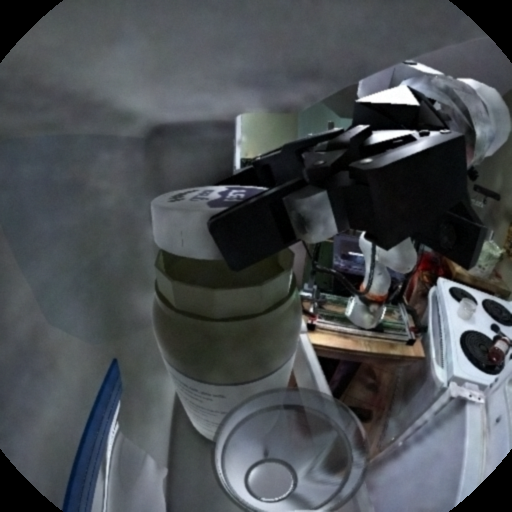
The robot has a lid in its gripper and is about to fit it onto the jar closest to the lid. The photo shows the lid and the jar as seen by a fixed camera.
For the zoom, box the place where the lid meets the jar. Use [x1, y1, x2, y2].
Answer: [150, 140, 390, 380]
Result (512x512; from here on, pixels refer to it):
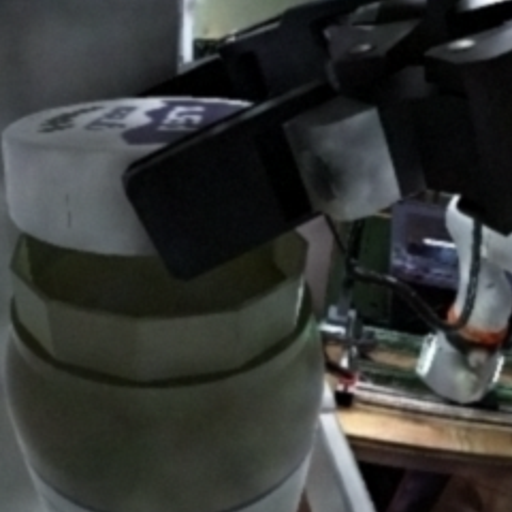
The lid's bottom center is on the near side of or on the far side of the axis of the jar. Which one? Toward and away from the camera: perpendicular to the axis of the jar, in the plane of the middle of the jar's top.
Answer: Far side
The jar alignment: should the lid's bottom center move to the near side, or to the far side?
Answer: Near side
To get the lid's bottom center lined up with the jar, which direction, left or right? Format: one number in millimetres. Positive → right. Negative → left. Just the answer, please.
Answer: -0.7
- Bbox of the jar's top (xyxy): [12, 190, 308, 319]
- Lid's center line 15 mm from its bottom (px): [159, 131]
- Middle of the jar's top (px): [158, 236]
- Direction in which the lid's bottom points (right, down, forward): [-0.03, 0.90, 0.42]
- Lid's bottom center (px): [160, 190]
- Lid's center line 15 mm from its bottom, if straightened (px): [159, 131]
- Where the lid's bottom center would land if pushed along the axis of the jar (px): [160, 214]
